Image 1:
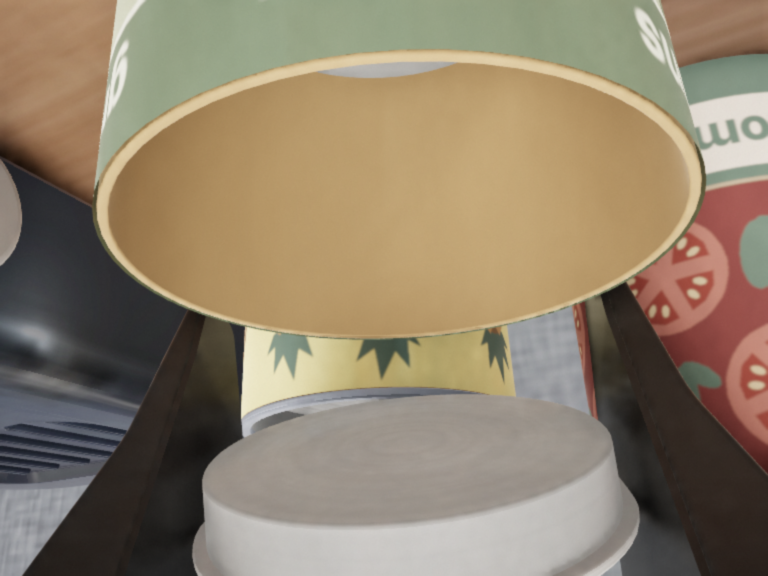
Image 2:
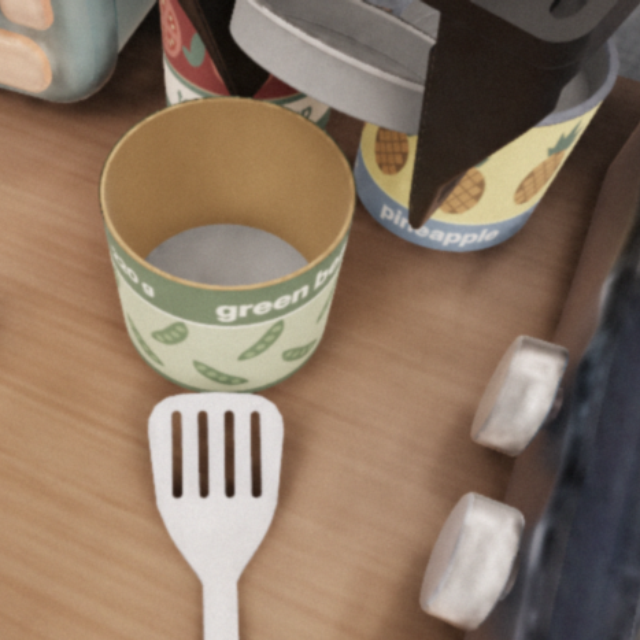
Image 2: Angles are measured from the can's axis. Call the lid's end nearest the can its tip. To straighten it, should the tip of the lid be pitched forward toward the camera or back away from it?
The tip should be pitched back away from the camera.
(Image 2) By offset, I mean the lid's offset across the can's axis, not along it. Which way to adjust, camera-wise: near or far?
Near.
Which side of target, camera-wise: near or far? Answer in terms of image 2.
Far.
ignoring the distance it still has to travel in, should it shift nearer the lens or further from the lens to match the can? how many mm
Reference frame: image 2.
nearer the lens, 25 mm
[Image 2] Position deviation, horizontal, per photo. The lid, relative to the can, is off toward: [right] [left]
Right
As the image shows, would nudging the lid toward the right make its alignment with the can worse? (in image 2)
Yes
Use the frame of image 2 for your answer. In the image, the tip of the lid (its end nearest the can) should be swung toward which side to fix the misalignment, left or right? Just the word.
right
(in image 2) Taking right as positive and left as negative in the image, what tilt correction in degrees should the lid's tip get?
16°
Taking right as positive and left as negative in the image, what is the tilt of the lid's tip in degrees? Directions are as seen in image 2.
-16°
